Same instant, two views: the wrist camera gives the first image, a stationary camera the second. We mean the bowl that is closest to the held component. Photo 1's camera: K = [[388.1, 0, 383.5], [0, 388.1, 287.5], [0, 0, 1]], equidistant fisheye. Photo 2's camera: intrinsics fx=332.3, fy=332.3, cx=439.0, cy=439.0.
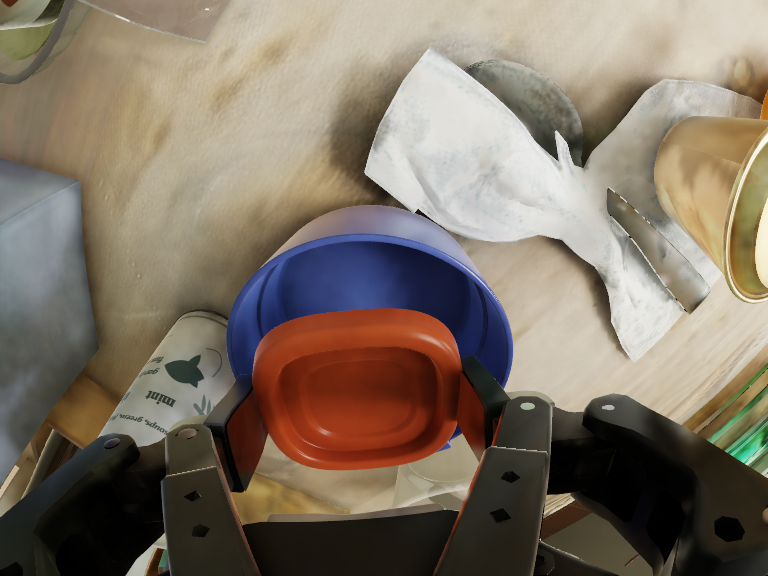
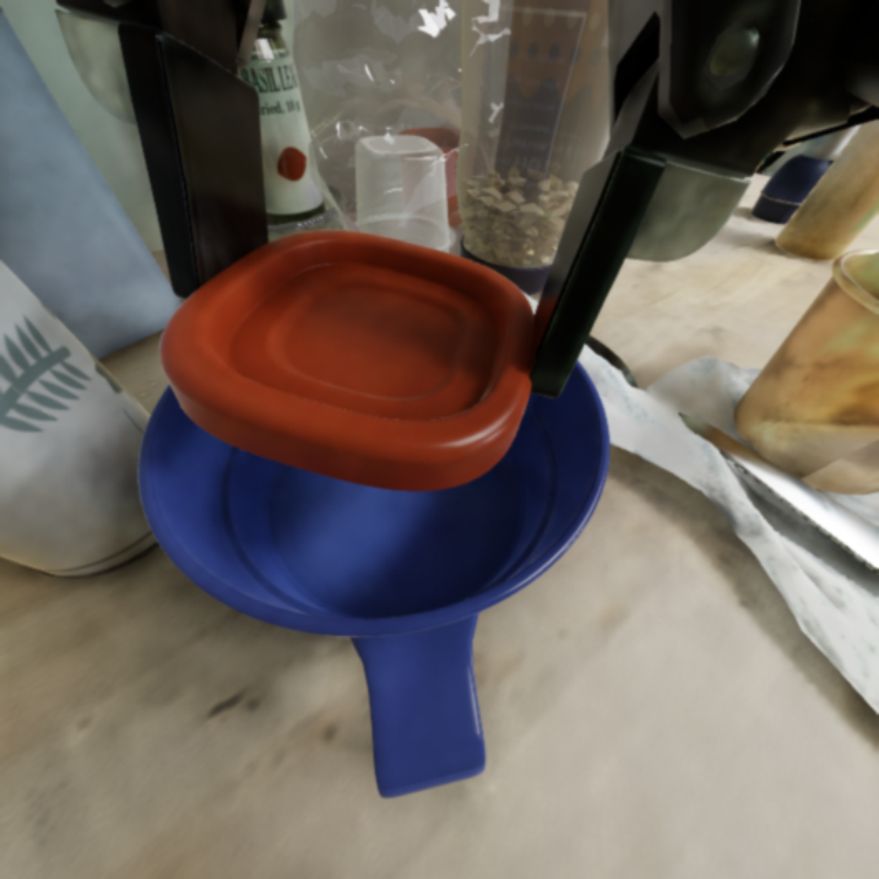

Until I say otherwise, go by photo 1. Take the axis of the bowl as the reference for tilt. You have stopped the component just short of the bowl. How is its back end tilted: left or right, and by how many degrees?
Right, 6°
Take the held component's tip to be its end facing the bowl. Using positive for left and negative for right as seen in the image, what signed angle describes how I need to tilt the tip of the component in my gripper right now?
-6°
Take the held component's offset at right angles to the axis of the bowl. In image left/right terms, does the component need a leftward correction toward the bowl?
No
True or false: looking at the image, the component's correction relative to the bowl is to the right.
True
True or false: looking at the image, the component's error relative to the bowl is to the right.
False
